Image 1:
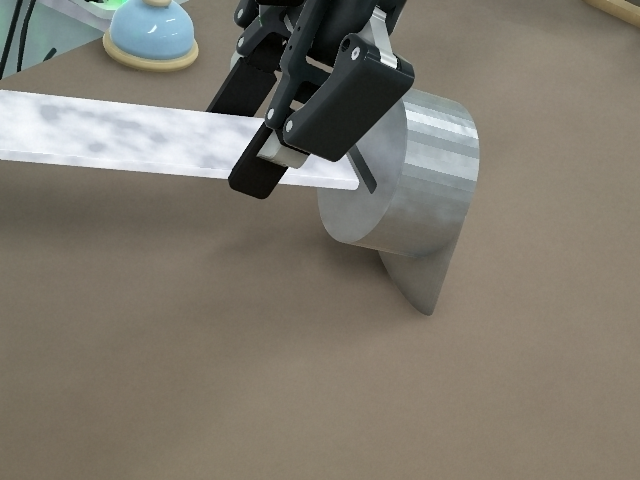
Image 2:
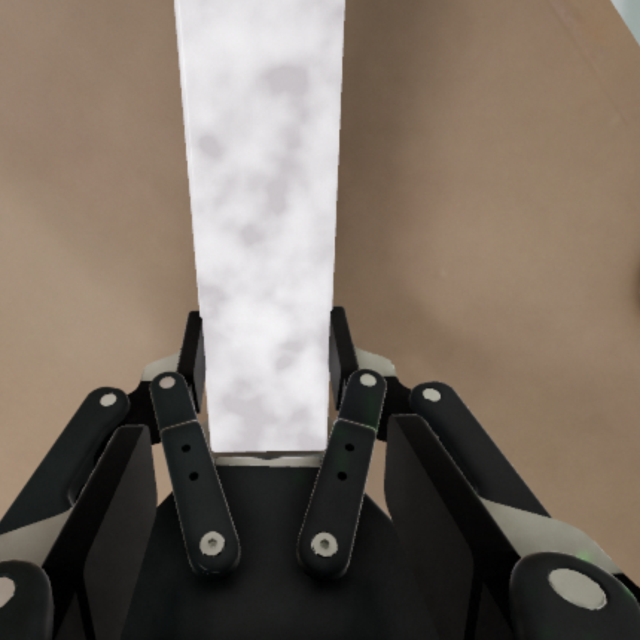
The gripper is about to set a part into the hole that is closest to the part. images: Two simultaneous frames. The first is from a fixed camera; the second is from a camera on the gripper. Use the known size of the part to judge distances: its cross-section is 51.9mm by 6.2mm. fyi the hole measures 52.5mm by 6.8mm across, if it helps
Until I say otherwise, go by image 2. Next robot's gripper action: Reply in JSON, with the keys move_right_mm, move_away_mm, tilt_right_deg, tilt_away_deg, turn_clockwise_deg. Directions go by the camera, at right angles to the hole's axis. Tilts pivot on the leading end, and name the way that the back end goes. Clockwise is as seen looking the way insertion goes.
{"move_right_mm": 0.1, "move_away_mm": -0.1, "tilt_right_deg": -1, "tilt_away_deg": -9, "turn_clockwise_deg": 0}
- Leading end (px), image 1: (344, 157)
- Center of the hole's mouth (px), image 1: (358, 160)
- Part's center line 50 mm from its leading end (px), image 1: (251, 147)
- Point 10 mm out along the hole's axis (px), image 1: (342, 156)
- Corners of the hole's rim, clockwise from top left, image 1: (346, 127), (377, 184), (371, 195), (340, 137)
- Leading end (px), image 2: (268, 448)
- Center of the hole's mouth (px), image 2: (269, 461)
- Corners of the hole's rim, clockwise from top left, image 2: (213, 457), (325, 454), (327, 465), (212, 468)
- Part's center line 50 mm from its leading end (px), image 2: (266, 349)
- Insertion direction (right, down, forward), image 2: [0.05, 0.84, 0.54]
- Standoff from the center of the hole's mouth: 8.5 mm
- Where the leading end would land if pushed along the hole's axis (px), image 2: (268, 461)
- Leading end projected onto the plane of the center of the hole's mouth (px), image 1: (358, 160)
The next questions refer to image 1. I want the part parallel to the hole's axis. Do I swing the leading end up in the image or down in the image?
Down
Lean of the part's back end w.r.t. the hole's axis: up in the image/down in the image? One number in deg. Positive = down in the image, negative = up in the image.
8
